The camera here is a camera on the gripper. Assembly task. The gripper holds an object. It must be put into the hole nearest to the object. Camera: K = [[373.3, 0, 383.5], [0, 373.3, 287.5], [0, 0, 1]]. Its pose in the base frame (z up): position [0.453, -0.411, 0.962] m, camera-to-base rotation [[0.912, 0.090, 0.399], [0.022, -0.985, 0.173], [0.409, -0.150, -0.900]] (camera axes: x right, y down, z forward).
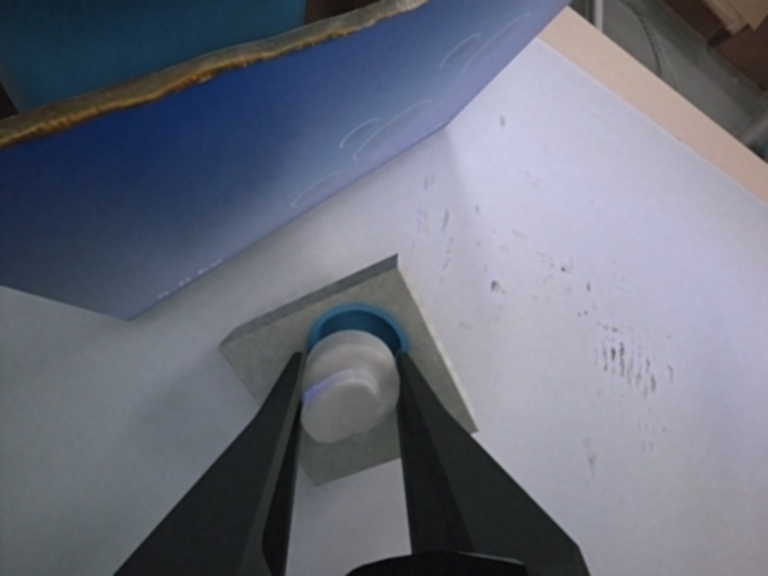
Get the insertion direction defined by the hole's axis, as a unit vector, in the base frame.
[0.39, 0.50, -0.77]
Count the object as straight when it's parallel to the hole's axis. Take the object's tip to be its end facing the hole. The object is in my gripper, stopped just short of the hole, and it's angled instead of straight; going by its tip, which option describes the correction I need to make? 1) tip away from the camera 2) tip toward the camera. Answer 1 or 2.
2
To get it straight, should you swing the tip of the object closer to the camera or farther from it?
closer
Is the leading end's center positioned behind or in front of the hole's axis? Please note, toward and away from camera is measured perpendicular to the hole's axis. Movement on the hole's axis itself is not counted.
Behind
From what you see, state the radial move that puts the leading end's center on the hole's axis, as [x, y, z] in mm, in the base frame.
[0.6, 1.6, 1.3]
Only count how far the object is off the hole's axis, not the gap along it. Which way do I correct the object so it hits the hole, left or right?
right
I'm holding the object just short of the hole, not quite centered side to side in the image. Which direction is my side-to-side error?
Leftward.
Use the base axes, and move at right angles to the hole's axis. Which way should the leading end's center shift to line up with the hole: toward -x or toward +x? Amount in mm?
1 mm +x
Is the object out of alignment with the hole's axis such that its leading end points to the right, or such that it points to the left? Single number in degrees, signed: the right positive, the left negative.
-7.3
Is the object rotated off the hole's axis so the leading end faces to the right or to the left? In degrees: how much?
7.3° left
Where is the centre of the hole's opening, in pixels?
(357, 350)
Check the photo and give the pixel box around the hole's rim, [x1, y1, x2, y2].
[313, 310, 401, 388]
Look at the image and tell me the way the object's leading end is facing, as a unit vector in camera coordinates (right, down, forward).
[-0.10, -0.24, 0.97]
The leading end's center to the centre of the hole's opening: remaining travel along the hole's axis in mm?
13 mm
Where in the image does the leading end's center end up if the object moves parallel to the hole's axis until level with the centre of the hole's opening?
(354, 354)
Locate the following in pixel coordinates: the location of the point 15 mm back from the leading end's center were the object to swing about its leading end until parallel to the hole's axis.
(344, 397)
